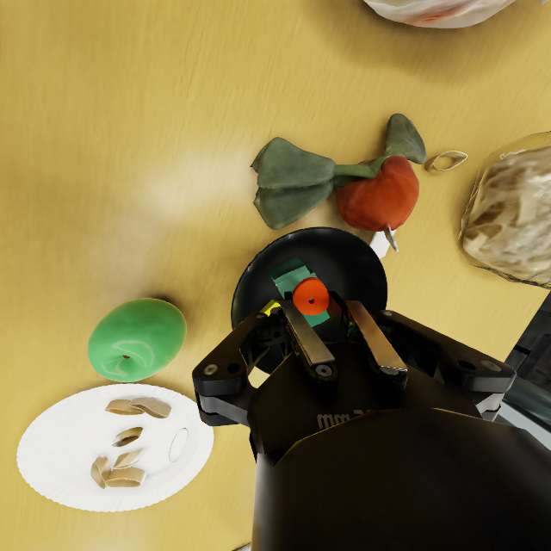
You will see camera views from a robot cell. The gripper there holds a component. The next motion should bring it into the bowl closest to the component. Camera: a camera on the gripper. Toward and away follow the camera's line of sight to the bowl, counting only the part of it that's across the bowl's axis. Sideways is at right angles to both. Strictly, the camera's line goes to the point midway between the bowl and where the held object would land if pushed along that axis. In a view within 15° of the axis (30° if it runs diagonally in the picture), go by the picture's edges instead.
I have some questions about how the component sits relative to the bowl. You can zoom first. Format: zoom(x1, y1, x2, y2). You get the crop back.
zoom(150, 110, 490, 450)
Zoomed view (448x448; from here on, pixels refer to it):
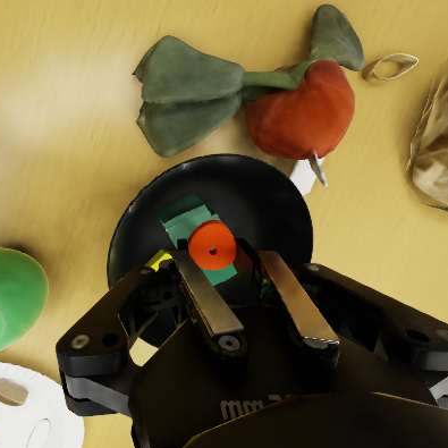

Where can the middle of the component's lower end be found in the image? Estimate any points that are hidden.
(210, 242)

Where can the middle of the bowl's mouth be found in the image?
(218, 266)

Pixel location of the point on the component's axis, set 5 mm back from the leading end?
(211, 246)

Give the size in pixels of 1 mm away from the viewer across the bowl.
1.1

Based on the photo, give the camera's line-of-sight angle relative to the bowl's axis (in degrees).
36

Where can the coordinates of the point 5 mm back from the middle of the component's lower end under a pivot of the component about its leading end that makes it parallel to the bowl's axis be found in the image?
(212, 245)

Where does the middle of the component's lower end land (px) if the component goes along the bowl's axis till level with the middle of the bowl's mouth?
(207, 240)

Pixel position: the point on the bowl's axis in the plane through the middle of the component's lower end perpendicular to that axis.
(221, 269)

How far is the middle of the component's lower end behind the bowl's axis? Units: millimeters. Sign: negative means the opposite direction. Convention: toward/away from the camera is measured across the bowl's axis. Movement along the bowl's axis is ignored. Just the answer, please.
-23.3

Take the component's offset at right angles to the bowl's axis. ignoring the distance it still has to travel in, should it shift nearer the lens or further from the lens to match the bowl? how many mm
further from the lens, 23.3 mm

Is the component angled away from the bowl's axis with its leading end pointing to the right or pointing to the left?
Right

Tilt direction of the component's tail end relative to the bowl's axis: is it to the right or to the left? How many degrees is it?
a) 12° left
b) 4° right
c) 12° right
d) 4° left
a
